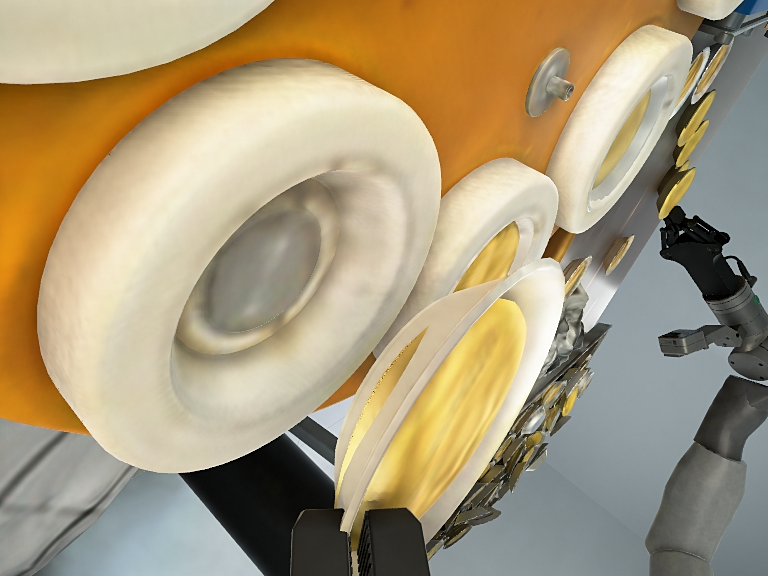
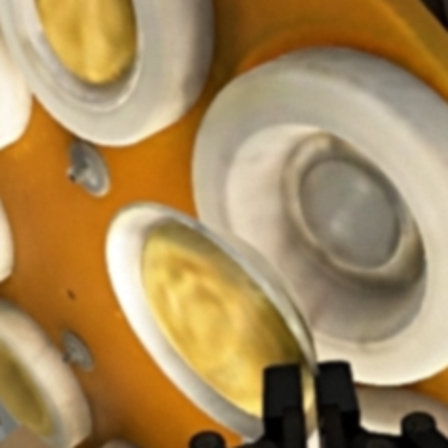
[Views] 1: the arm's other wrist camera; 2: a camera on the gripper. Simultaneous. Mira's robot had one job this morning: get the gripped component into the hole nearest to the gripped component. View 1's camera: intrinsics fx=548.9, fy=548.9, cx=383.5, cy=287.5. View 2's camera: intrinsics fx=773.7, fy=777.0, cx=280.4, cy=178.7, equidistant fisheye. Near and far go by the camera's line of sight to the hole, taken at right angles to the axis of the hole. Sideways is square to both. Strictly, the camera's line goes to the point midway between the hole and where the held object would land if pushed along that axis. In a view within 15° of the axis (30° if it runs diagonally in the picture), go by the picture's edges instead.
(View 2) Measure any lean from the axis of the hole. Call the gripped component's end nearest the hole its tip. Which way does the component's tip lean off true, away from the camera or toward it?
Toward
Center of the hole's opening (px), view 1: (304, 303)
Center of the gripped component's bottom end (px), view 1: (410, 390)
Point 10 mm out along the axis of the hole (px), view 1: (332, 326)
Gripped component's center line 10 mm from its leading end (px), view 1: (449, 417)
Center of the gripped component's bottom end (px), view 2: (243, 302)
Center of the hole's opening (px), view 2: (320, 240)
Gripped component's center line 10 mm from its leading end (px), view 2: (217, 324)
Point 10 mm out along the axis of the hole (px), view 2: (299, 256)
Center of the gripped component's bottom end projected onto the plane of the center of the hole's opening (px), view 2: (322, 243)
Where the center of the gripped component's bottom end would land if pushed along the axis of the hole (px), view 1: (303, 301)
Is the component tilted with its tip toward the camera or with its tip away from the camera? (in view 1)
It's tilted 4° with its tip away from the camera.
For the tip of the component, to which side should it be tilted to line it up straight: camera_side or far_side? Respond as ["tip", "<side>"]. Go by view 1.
["tip", "camera_side"]
